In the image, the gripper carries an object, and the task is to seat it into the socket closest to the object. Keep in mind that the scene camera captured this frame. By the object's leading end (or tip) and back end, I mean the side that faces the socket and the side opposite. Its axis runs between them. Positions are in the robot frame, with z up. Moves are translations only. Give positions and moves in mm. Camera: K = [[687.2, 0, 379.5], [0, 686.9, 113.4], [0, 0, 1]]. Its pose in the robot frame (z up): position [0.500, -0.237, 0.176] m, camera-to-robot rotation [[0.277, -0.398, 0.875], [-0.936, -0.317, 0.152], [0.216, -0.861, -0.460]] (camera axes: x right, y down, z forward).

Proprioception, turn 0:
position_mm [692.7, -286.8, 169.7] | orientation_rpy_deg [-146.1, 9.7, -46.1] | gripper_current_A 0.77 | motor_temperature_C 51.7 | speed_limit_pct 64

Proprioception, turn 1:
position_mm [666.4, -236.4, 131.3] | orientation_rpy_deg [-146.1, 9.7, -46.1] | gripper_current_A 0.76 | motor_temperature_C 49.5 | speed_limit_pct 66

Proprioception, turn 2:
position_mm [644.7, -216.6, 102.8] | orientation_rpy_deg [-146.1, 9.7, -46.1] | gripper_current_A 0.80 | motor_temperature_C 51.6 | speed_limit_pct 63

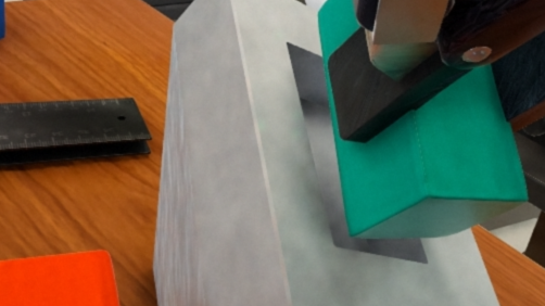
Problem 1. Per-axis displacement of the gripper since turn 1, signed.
[-21.7, 19.8, -28.5]

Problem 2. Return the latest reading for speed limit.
63%

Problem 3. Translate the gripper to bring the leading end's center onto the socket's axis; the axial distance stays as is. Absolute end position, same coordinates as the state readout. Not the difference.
[647.4, -217.7, 102.1]
